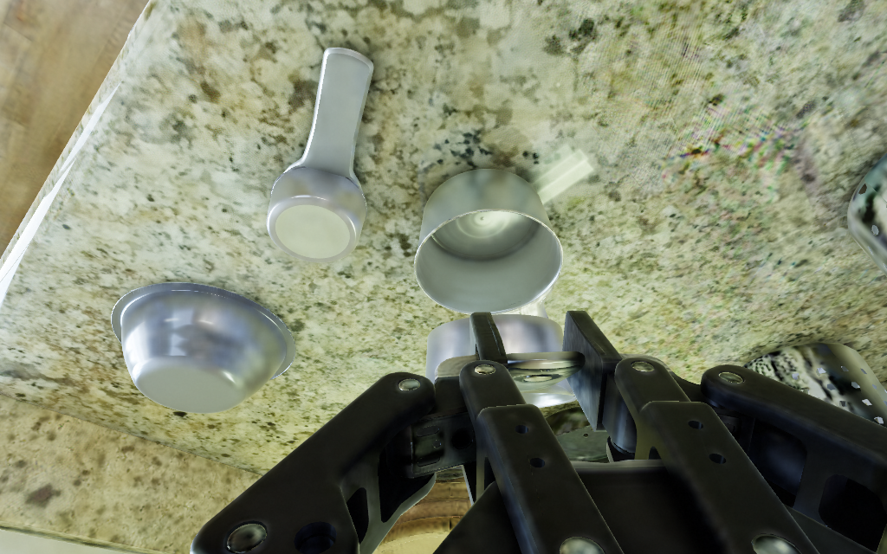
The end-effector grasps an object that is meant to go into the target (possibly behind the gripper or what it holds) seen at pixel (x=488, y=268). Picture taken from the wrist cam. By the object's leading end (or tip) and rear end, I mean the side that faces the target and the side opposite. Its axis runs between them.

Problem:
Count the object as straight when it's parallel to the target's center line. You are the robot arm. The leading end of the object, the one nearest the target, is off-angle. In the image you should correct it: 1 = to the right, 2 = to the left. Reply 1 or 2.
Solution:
2
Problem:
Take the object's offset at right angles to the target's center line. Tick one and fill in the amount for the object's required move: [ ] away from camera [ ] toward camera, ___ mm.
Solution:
Away from camera, 9.0 mm
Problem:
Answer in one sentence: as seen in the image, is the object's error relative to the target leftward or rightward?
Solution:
Its error is leftward.
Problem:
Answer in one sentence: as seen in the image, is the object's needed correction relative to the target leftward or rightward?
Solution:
Its needed correction is rightward.
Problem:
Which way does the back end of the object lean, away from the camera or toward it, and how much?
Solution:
Away from the camera, 23 degrees.
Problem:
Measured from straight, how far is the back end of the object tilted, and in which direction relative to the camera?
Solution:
23°, away from the camera
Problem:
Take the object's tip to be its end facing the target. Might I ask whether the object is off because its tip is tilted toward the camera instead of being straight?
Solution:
Yes
